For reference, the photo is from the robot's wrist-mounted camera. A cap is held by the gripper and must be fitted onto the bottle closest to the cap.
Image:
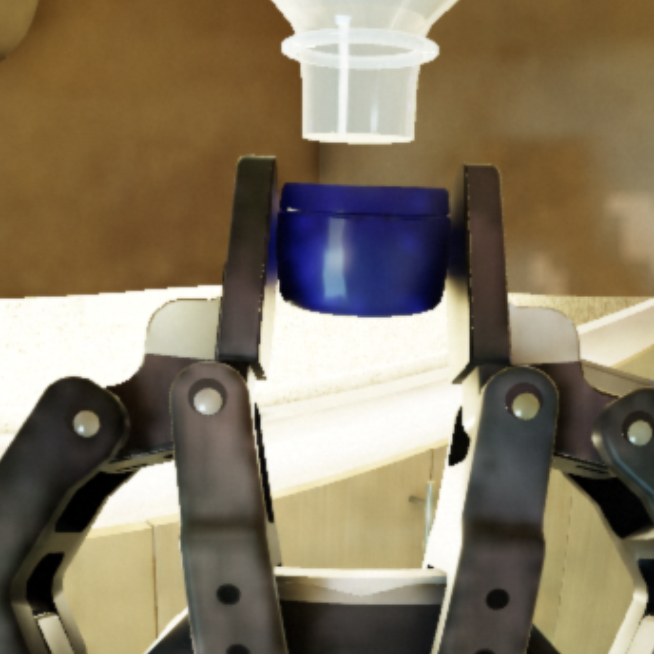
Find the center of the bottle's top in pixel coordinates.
(357, 138)

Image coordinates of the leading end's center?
(365, 186)

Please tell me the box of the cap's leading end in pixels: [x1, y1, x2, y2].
[282, 182, 448, 188]

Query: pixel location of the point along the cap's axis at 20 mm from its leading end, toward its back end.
(360, 294)

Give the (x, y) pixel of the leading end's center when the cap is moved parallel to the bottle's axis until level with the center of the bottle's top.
(366, 131)

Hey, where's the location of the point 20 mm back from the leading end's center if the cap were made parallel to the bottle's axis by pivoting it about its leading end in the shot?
(362, 294)

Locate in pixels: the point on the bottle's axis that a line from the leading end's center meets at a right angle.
(356, 187)

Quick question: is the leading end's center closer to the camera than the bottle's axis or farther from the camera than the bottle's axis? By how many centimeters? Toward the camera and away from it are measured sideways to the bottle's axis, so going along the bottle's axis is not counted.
Unclear from this view: probably between 2.50 cm closer and 0.60 cm closer. I'd look again from closer, or from another side.

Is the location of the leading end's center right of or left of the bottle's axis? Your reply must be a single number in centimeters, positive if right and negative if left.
0.17

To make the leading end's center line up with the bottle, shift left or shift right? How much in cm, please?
Left, 0.17 cm

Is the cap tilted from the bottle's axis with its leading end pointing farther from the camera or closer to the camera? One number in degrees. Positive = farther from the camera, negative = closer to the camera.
-1

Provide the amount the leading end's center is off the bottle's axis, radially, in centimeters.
1.65 cm
